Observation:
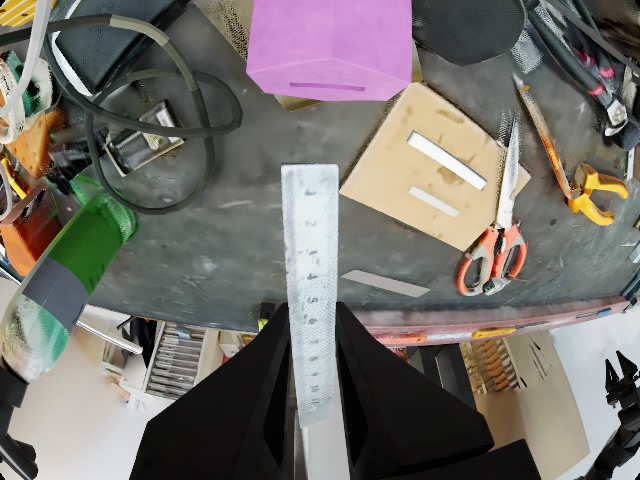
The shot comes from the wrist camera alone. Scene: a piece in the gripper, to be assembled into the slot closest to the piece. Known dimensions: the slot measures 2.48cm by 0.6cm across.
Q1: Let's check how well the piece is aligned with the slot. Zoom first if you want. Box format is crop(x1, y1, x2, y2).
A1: crop(80, 20, 440, 380)
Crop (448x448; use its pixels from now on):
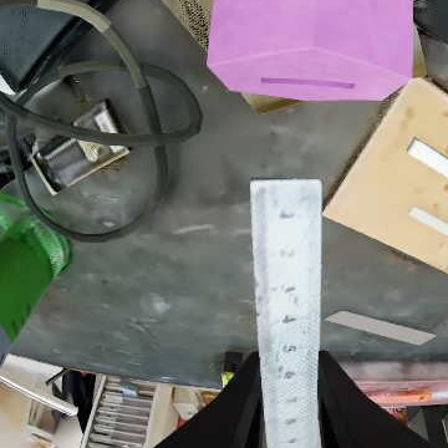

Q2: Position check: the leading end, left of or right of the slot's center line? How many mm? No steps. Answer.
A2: Left, 4.0 mm

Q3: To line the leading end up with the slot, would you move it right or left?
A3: Right

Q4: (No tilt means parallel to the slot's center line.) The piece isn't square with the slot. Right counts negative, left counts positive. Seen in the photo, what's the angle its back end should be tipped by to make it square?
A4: 3.6°

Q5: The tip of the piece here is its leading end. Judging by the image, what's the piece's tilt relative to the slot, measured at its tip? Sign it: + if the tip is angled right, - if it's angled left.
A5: -3.6°

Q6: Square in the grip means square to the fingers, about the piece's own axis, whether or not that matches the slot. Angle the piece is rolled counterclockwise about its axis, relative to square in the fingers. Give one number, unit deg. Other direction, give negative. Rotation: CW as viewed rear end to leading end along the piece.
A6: -14.4

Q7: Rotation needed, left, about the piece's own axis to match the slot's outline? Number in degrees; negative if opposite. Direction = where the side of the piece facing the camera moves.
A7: +15.9

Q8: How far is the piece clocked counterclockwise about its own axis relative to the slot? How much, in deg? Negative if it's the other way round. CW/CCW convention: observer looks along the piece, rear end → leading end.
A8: -15.9
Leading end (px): (287, 176)
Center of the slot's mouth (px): (308, 82)
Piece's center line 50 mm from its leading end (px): (289, 346)
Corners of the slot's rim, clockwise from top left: (259, 77), (357, 84), (353, 88), (261, 83)
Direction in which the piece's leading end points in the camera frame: [0.00, -0.95, -0.31]

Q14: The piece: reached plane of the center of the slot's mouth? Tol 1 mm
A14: No
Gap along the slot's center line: 25.6 mm
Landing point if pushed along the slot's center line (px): (292, 81)
